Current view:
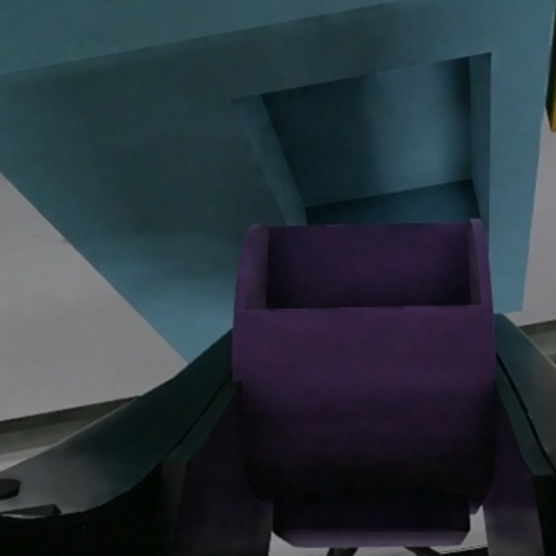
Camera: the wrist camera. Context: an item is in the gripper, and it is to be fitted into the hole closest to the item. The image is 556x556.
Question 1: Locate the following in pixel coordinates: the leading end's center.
(371, 262)
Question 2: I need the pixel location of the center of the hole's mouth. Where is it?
(384, 191)
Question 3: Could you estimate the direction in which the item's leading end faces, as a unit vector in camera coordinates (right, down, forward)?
[-0.01, -0.92, 0.40]
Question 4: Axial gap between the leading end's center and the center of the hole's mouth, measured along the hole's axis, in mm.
12.8 mm
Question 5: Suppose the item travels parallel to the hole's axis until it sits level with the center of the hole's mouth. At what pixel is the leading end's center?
(361, 194)
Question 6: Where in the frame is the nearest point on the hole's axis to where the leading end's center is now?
(395, 259)
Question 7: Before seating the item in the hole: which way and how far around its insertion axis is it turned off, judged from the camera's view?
clockwise 4°
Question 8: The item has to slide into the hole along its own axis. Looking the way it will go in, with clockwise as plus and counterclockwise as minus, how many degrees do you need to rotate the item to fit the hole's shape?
-4°
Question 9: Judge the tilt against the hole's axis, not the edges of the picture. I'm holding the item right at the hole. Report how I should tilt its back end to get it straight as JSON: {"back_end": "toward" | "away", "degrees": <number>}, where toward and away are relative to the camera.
{"back_end": "toward", "degrees": 3}
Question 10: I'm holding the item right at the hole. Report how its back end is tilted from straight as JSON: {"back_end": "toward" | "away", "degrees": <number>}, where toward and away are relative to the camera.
{"back_end": "away", "degrees": 3}
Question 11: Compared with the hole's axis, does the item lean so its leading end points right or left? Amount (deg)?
right, 8 degrees
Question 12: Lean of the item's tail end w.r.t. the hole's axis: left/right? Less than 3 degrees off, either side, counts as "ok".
left
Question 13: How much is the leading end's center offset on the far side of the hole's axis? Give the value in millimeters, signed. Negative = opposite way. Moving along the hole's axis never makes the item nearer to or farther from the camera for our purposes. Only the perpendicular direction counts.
-0.5
